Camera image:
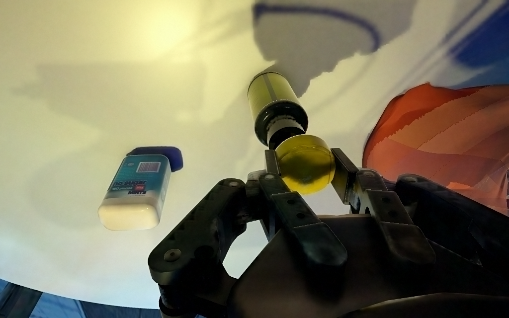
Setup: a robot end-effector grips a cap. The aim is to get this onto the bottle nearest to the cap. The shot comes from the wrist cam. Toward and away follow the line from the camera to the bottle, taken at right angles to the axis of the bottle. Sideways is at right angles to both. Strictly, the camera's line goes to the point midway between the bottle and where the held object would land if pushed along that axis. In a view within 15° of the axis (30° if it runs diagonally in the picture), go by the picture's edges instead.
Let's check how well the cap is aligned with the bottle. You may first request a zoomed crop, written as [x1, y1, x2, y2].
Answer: [240, 60, 370, 190]
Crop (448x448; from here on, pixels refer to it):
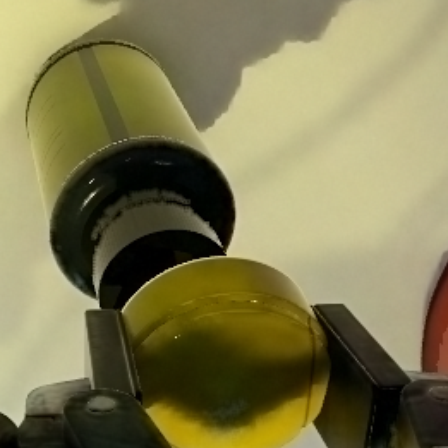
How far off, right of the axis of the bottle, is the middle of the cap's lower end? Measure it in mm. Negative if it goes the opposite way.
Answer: +5.1
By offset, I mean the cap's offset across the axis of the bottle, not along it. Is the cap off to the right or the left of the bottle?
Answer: It's off to the right.
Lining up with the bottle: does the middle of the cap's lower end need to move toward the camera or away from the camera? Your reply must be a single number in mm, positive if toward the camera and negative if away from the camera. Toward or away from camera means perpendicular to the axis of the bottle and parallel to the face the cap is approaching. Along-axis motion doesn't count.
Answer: -9.0
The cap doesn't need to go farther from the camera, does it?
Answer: Yes, it does.
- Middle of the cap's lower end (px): (210, 338)
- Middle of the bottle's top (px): (165, 288)
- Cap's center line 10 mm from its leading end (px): (220, 371)
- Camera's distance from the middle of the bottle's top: 20.3 cm
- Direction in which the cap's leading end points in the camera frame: [-0.03, -0.64, 0.77]
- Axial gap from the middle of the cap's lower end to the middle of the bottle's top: 33.0 mm
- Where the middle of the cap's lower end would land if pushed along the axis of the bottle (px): (174, 251)
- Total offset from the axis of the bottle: 10.3 mm
